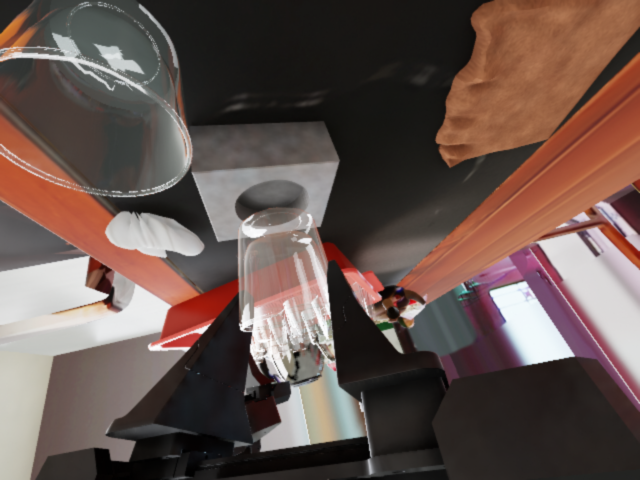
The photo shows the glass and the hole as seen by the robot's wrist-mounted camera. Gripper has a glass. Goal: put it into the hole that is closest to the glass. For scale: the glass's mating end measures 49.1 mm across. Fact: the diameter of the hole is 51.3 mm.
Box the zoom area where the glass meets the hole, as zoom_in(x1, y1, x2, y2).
zoom_in(130, 110, 410, 390)
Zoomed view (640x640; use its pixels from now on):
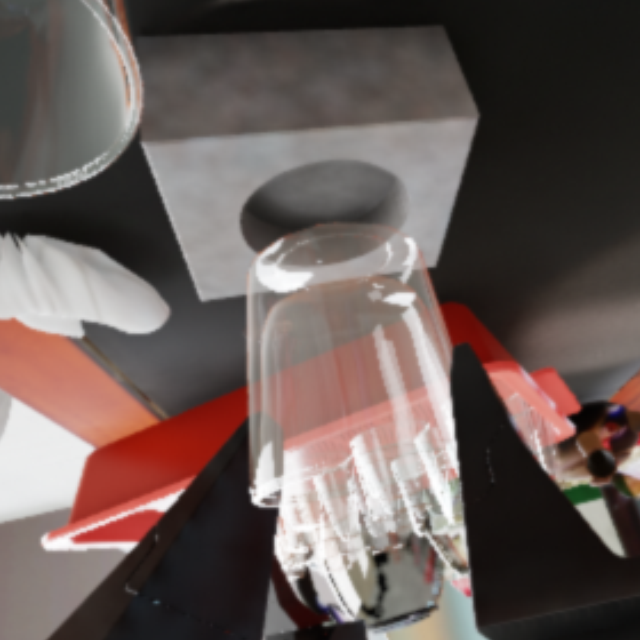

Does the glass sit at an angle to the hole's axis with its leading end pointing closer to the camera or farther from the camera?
Closer

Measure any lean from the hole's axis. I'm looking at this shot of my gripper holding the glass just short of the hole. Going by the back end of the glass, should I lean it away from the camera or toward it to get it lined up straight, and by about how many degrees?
Toward the camera, 5°

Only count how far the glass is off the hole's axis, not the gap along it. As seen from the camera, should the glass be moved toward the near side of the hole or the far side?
far

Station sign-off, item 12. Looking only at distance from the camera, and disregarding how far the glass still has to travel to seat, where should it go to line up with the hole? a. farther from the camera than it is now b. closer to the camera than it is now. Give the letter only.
a

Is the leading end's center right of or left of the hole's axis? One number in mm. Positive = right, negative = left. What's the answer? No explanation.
-1

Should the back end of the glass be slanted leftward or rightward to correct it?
It should be slanted rightward.

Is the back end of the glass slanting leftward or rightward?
It slants leftward.

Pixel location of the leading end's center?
(333, 261)

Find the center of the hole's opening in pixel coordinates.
(327, 219)

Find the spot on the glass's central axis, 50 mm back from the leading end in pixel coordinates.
(367, 443)

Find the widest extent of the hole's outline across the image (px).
172 px

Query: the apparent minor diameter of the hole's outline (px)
103 px

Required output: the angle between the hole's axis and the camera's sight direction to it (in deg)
54°

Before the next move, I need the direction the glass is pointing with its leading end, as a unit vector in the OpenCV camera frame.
[-0.23, -0.90, 0.37]

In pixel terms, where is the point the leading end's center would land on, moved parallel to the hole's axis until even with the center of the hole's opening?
(320, 202)

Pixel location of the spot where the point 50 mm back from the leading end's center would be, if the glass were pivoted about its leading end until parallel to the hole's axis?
(372, 438)

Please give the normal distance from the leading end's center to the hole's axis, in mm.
9 mm
